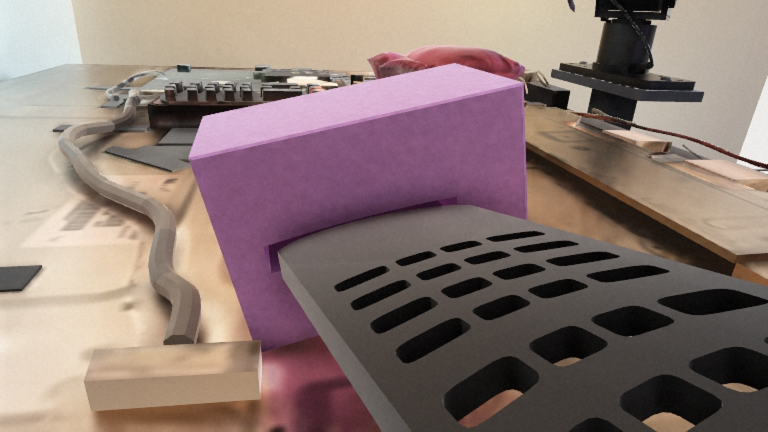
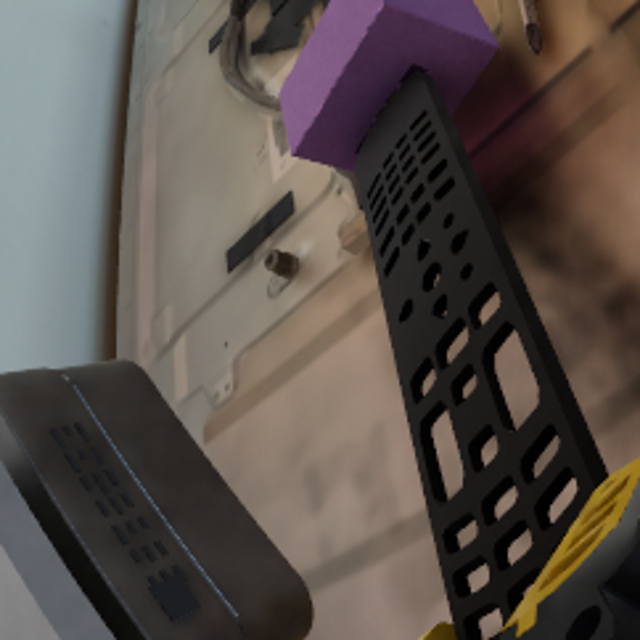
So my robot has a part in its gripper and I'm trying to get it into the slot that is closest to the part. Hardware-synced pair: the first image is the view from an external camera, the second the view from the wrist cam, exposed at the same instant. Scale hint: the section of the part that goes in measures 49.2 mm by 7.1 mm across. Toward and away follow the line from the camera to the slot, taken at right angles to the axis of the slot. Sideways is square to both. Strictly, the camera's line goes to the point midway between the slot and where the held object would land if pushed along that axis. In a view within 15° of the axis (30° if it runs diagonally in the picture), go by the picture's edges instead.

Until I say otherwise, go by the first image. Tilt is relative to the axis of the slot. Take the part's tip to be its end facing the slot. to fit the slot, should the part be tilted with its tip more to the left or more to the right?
right

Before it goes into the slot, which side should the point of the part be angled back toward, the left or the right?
It should be angled back toward the right.

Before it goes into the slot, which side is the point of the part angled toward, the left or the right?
It's angled toward the left.

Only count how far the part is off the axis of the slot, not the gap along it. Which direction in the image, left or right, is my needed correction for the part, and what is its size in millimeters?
Left, 1.3 mm

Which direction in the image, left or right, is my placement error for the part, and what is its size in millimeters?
Right, 1.3 mm

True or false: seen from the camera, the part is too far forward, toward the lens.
True

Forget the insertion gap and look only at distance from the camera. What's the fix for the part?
Move it away from the camera.

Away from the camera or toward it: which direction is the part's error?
Toward the camera.

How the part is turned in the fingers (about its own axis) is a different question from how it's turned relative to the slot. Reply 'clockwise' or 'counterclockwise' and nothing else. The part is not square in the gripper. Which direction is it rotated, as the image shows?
counterclockwise

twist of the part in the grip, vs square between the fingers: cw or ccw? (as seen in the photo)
ccw

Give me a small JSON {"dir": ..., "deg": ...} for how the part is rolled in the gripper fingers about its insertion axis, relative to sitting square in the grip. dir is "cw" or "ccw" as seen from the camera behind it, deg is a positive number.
{"dir": "ccw", "deg": 4}

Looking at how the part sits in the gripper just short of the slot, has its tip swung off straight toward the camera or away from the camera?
Its tip has swung 8° away from the camera.

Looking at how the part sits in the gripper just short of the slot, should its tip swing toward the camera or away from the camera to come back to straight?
Its tip should swing 8° toward the camera.

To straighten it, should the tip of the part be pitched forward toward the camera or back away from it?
The tip should be pitched forward toward the camera.

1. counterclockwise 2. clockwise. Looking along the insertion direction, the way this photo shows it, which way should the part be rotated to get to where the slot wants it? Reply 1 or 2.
1
